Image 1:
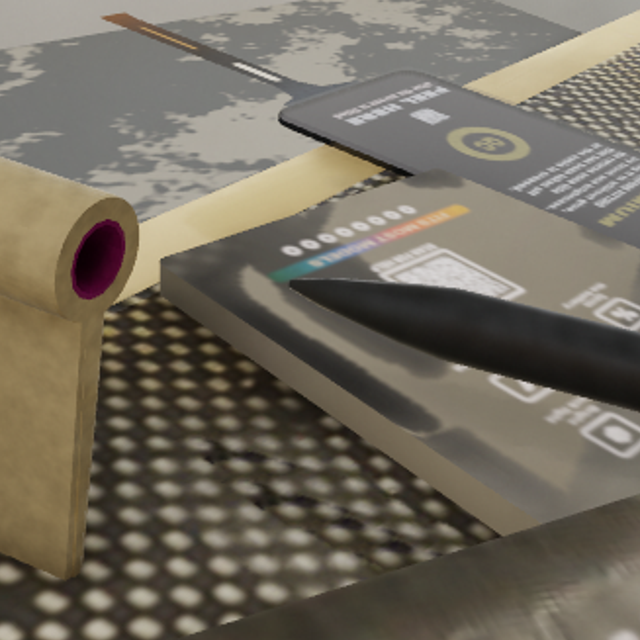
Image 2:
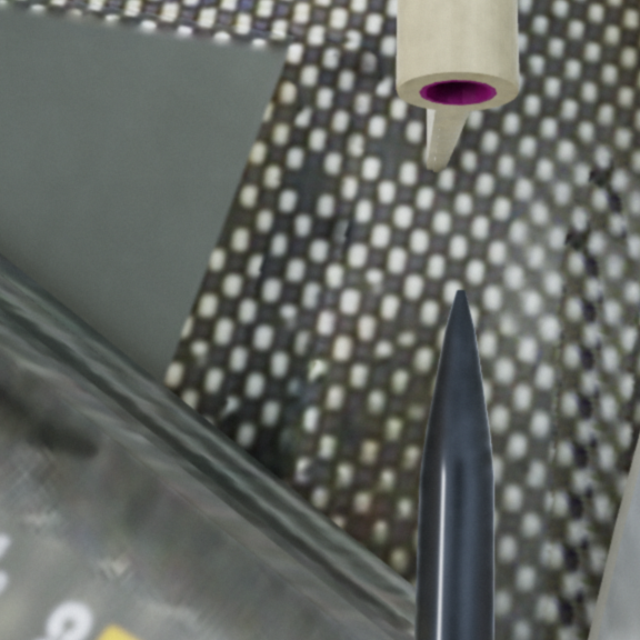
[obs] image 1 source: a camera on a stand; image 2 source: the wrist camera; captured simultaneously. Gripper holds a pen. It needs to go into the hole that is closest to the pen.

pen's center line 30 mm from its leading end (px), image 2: [455, 542]
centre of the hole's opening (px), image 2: [458, 93]
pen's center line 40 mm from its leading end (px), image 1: [584, 358]
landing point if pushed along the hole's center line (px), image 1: [99, 218]
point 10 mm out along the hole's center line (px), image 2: [458, 158]
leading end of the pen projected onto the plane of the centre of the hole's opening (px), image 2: [459, 78]
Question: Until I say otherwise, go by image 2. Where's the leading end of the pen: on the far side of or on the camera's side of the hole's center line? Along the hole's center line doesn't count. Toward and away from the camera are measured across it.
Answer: camera's side
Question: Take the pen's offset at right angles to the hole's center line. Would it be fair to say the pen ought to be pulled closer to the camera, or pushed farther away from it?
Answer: pushed
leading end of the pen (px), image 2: [460, 290]
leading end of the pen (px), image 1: [291, 283]
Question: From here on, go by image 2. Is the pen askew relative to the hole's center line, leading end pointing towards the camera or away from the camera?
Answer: away
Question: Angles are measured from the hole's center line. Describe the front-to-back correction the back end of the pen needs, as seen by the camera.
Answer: Leaning away from the camera
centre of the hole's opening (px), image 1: [99, 259]
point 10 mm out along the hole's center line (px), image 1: [160, 281]
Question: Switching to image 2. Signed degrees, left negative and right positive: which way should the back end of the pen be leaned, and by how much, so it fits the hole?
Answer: +2°
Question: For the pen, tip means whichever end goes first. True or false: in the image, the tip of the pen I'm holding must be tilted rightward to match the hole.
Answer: False
